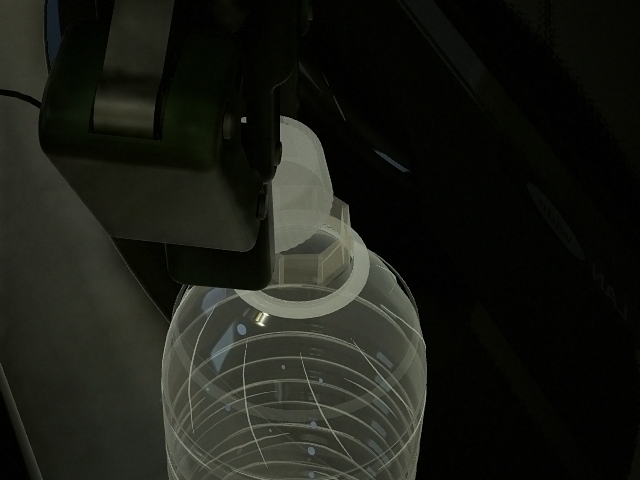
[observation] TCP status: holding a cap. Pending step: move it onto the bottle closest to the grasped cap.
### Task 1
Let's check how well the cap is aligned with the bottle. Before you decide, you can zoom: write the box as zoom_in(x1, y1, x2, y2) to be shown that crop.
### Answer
zoom_in(150, 90, 400, 340)
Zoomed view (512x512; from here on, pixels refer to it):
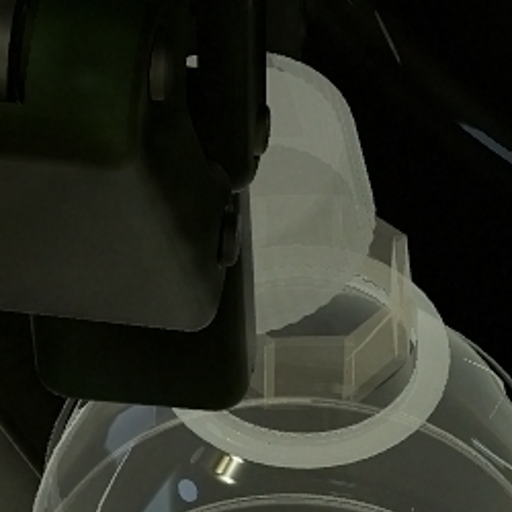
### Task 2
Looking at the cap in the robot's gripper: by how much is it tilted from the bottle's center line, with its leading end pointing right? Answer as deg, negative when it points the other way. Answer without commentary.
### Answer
10
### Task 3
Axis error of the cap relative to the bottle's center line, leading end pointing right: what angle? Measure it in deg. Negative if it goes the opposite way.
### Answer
10
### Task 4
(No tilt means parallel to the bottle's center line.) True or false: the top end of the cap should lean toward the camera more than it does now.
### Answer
False
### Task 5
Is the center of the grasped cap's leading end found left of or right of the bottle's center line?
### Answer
Left
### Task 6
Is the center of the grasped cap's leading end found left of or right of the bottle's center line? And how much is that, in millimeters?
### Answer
Left, 7.1 mm
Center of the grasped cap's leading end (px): [238, 233]
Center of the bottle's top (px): [305, 268]
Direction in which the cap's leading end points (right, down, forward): [0.15, 0.64, 0.75]
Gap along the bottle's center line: 5.0 mm
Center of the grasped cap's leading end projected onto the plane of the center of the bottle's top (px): [238, 266]
